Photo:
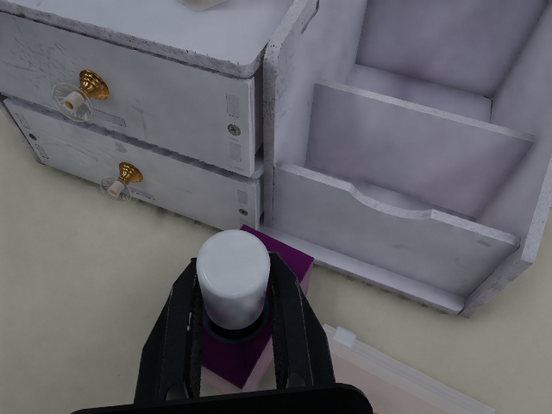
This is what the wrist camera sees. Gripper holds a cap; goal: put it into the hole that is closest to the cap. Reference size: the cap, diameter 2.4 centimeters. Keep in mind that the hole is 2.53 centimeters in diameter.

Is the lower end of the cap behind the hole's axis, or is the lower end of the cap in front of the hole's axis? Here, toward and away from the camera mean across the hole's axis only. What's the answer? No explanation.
behind
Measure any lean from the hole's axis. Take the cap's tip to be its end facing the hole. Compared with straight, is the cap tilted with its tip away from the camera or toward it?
It's tilted with its tip away from the camera.
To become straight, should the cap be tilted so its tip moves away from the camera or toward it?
It should be tilted so its tip moves toward the camera.
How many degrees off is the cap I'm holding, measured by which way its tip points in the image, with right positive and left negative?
-2.1°
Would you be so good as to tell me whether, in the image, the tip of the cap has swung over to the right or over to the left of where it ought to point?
It has swung 2.1° over to the left.
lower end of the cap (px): (234, 299)
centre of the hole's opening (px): (235, 308)
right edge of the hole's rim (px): (264, 302)
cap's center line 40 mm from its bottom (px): (233, 263)
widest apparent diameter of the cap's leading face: 61 px
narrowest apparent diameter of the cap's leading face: 58 px
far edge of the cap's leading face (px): (230, 271)
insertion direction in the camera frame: [-0.02, 0.58, 0.81]
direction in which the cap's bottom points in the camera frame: [-0.08, 0.49, 0.87]
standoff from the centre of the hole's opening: 7.5 mm
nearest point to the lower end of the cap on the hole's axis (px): (233, 301)
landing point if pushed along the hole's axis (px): (235, 306)
